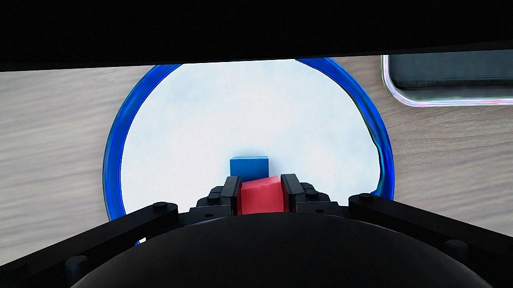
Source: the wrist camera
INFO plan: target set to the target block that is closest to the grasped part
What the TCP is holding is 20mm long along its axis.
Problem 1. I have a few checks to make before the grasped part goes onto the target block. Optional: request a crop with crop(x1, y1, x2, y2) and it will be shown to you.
crop(210, 140, 340, 270)
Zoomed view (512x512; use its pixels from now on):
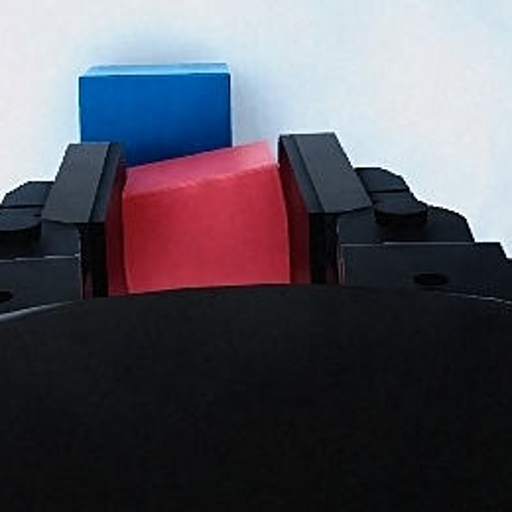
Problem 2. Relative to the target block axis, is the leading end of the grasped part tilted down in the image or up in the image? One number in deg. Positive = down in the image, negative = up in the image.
-1
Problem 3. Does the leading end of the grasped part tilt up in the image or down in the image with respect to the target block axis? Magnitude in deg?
up, 1°
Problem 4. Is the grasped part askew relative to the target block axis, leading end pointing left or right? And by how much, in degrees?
0°
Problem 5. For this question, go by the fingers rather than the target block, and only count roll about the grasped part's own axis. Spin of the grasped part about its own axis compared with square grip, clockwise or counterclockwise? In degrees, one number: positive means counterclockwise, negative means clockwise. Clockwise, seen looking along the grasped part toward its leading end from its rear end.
9
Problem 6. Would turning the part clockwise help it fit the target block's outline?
Yes.
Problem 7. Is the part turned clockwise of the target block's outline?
No.
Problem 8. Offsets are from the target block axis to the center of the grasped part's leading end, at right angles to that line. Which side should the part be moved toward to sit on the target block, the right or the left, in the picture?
left
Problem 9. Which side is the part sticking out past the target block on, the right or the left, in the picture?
right
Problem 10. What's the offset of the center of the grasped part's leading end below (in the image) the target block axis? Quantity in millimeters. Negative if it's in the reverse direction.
10.0
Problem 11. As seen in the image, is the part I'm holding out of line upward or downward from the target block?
downward
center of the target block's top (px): (155, 150)
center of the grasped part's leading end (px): (209, 227)
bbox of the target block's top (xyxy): [76, 72, 234, 229]
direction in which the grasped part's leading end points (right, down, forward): [0.01, -0.06, 1.00]
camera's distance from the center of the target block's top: 18.5 cm
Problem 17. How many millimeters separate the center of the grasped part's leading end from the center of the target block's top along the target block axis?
Unclear when looking along the axis: roughly 0 to 13 mm. A side view would settle it.
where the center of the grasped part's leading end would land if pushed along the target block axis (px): (209, 226)
